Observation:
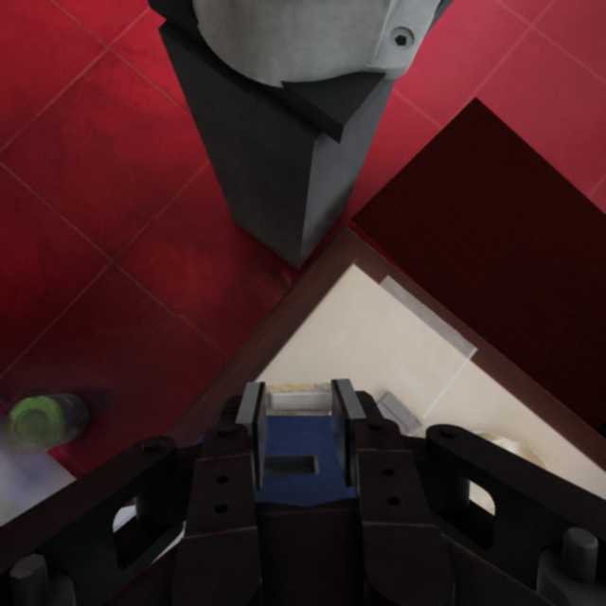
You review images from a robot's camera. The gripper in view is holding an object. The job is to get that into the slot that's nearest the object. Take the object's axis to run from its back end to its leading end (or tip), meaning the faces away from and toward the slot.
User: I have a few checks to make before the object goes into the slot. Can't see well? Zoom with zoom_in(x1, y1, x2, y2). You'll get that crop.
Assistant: zoom_in(200, 370, 380, 550)
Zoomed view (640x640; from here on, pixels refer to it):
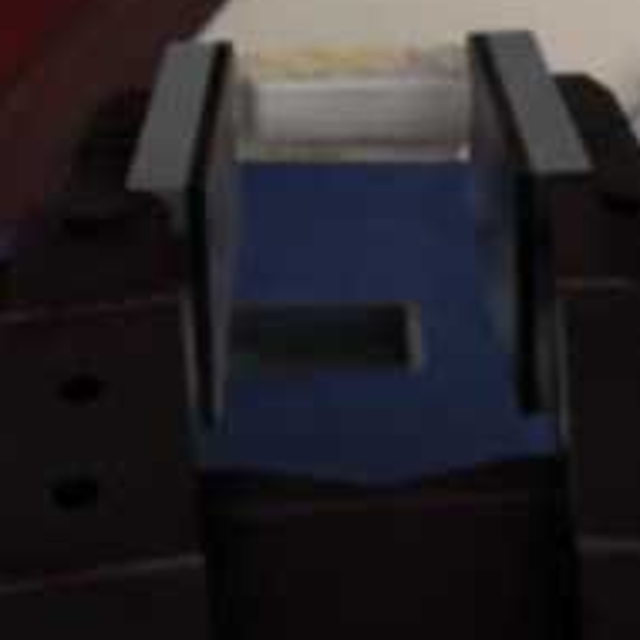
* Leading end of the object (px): (348, 149)
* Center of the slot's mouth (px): (283, 338)
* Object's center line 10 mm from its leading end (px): (348, 74)
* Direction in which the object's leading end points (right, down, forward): [0.00, 0.91, 0.41]
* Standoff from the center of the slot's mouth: 34.4 mm
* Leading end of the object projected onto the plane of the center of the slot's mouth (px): (348, 389)
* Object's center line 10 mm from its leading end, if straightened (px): (348, 72)
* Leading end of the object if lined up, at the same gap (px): (279, 105)

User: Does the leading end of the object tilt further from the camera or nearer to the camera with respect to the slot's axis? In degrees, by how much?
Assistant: Further, 2 deg

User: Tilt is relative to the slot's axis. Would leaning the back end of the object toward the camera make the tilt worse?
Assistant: Yes

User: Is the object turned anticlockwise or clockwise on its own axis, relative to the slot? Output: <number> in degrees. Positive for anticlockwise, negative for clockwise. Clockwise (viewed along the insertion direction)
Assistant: +2

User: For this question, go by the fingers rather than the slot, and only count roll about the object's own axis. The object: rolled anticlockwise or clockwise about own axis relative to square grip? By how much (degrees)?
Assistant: Anticlockwise, 2 deg

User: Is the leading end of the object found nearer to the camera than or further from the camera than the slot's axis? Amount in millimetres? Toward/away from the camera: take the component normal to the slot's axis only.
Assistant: Nearer, 8.5 mm

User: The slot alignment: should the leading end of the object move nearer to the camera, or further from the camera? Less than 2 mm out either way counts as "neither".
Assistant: Further
